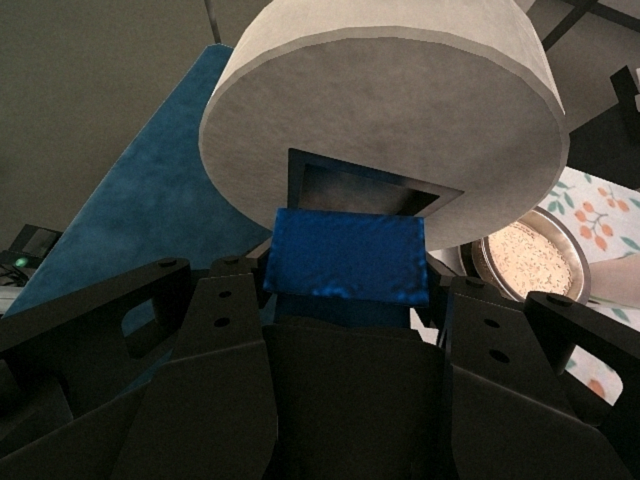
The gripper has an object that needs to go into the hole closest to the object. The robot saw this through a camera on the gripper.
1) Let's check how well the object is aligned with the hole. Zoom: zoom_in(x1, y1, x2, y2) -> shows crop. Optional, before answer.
zoom_in(180, 130, 450, 400)
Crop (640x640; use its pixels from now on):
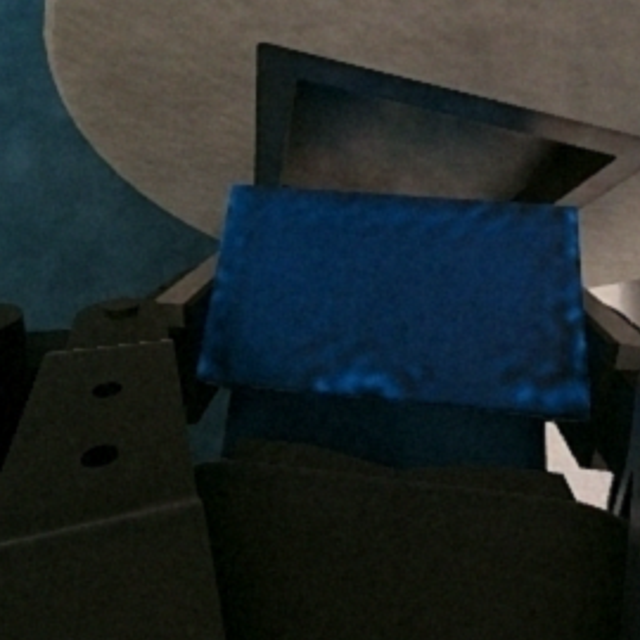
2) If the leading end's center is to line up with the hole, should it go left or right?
Right
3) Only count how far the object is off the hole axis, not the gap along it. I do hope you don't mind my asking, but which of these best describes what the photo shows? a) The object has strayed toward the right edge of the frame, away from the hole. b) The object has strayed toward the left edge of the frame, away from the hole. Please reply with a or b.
b
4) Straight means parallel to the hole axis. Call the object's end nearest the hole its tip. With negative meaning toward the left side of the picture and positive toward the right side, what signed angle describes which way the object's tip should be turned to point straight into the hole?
+3°
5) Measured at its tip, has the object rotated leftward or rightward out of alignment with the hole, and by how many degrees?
Leftward, 3°
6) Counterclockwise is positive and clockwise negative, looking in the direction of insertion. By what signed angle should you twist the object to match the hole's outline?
-12°
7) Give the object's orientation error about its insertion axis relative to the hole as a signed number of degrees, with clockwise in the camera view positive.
-12°
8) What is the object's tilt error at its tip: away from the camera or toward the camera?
The tip is off by 2° toward the camera.
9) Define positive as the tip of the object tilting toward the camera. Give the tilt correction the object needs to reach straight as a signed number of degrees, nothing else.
-2
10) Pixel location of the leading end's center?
[389, 253]
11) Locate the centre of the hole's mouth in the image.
[408, 193]
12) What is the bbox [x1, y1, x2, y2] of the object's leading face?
[230, 183, 579, 297]
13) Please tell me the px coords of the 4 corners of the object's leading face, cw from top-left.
[230, 183], [579, 206], [489, 297], [282, 280]
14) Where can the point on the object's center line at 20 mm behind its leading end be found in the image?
[384, 335]
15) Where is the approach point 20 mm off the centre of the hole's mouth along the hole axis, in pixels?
[399, 268]
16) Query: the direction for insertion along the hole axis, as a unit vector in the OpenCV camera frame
[0.16, -0.93, 0.34]
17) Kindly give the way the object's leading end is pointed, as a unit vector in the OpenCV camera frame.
[0.10, -0.94, 0.32]
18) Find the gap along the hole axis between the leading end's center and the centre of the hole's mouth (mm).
16.1
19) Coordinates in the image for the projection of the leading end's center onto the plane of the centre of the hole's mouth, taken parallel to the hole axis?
[397, 195]
